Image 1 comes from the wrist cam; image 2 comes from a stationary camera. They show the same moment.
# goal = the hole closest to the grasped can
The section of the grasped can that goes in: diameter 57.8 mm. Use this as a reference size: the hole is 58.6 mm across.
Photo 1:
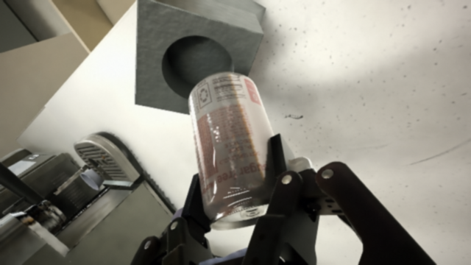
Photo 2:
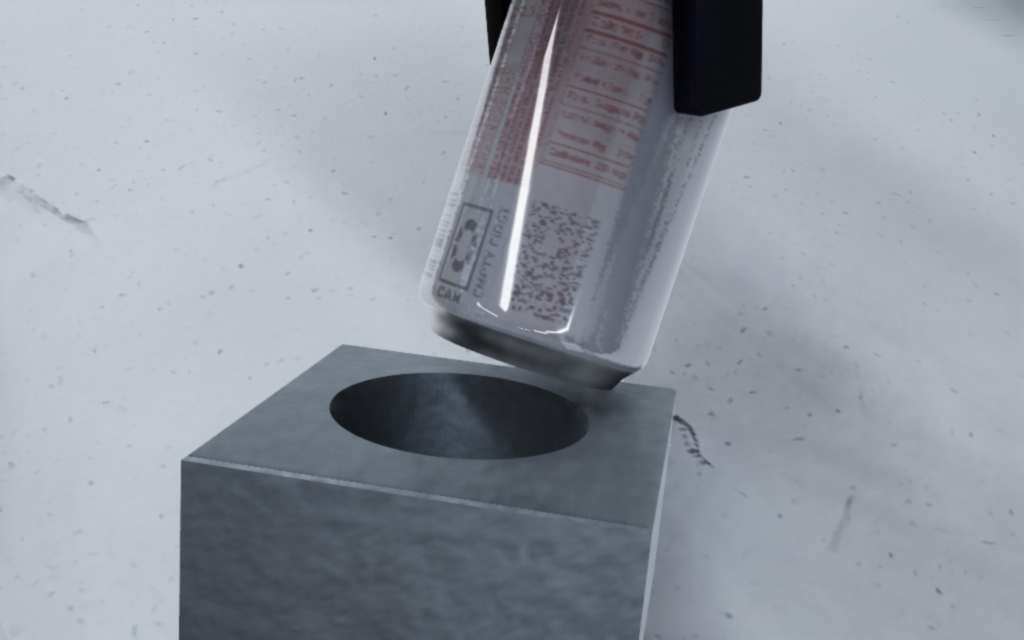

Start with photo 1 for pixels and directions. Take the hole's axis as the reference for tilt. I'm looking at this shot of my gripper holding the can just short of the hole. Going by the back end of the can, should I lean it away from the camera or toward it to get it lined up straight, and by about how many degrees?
Toward the camera, 13.7°
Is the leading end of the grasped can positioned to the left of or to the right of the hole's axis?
right
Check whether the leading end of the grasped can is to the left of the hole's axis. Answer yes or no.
no
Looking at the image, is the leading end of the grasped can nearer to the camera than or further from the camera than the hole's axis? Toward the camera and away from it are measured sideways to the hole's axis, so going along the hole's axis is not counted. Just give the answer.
further
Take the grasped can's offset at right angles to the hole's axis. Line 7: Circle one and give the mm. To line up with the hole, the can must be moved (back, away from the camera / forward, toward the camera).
Forward, toward the camera, 13.7 mm
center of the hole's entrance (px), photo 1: (198, 71)
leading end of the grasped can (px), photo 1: (221, 92)
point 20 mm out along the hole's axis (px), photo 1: (197, 84)
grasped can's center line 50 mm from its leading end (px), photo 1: (234, 141)
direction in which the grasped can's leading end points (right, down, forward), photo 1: [-0.22, -0.82, 0.52]
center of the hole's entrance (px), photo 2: (460, 411)
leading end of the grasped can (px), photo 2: (521, 360)
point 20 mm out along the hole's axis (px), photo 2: (467, 326)
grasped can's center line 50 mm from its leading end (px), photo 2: (585, 162)
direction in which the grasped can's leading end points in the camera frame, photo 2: [-0.31, 0.95, 0.05]
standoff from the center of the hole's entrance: 7.5 mm
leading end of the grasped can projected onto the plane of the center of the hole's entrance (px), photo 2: (518, 389)
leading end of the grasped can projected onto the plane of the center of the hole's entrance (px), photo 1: (221, 87)
